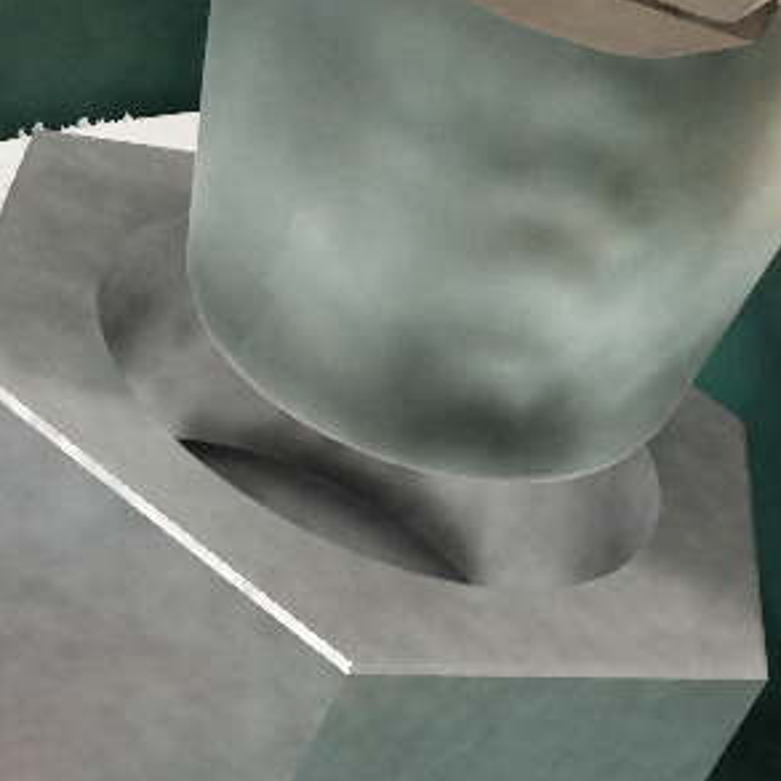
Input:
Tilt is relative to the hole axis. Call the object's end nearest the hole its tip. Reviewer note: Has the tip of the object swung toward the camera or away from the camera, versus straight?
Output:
The tip has swung 6° away from the camera.
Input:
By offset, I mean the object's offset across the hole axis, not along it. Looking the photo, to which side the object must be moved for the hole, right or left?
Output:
Left
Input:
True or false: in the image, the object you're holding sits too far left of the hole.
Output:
False
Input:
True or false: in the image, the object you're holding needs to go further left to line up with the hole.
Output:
True
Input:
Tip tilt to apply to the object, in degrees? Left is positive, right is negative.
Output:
+6°
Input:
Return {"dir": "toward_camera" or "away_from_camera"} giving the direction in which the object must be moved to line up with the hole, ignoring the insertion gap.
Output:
{"dir": "toward_camera"}
